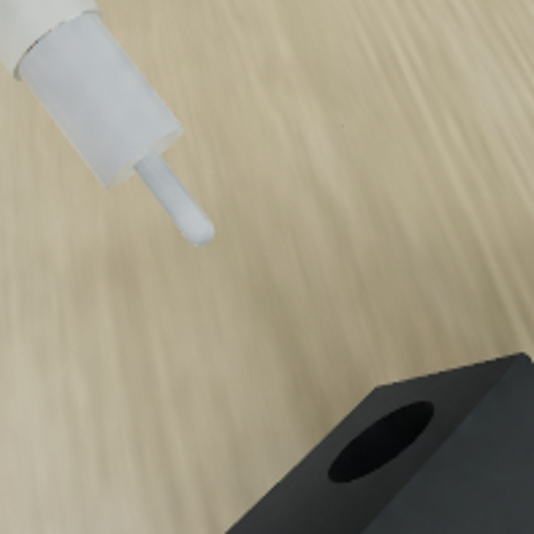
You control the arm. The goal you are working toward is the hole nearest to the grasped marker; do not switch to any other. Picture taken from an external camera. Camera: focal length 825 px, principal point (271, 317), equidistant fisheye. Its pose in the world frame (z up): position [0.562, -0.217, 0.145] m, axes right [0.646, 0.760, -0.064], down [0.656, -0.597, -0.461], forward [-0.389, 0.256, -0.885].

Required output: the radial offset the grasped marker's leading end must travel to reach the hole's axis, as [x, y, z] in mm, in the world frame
[1.4, 1.4, 2.4]

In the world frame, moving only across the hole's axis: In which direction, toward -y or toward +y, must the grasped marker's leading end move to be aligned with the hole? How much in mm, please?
+y, 1.4 mm

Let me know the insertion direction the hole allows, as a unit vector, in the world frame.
[0.86, 0.00, -0.51]

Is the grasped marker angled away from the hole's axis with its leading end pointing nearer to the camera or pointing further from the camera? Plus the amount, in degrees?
nearer, 1°

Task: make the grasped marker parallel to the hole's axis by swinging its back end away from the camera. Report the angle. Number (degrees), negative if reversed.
-1

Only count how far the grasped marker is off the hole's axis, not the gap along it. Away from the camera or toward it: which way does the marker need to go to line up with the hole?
toward

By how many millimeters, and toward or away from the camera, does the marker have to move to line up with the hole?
2.3 mm toward the camera.

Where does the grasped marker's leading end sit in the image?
(208, 243)

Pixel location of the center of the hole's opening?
(380, 441)

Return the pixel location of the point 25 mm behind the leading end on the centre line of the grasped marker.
(58, 45)

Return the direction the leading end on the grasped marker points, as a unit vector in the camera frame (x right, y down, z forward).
[0.60, 0.79, 0.10]

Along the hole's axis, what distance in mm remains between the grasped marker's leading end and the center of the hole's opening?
25.5 mm

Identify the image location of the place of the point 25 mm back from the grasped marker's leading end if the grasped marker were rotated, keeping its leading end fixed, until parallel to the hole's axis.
(60, 42)

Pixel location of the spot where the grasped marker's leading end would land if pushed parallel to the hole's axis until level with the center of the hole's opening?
(359, 447)
